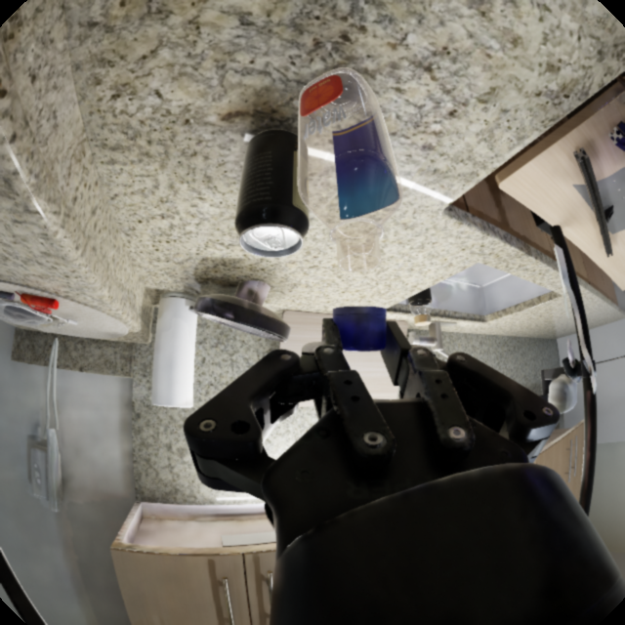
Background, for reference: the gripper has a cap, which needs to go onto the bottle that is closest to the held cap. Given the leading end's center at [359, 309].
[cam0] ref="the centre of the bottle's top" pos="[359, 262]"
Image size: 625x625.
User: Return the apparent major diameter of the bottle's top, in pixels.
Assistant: 44 px
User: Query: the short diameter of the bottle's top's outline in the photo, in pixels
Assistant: 19 px
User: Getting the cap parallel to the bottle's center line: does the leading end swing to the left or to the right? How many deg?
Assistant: Left, 4 degrees
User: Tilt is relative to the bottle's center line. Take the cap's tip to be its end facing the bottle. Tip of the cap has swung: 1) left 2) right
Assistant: 2
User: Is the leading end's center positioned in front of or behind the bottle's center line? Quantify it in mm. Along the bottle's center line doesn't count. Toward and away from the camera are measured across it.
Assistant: Behind, 8.1 mm
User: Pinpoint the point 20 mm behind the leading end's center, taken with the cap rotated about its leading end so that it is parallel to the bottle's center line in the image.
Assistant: [361, 344]
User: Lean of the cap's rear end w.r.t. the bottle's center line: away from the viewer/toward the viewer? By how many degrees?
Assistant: Away, 10 degrees
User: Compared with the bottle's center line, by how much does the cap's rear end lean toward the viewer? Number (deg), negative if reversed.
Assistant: -10
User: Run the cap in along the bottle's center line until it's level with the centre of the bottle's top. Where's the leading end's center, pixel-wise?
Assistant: [356, 269]
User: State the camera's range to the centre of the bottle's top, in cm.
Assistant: 16.8 cm
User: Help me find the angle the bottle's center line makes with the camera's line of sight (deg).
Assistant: 64 degrees
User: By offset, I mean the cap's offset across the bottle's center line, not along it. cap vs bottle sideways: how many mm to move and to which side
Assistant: 2.1 mm, right
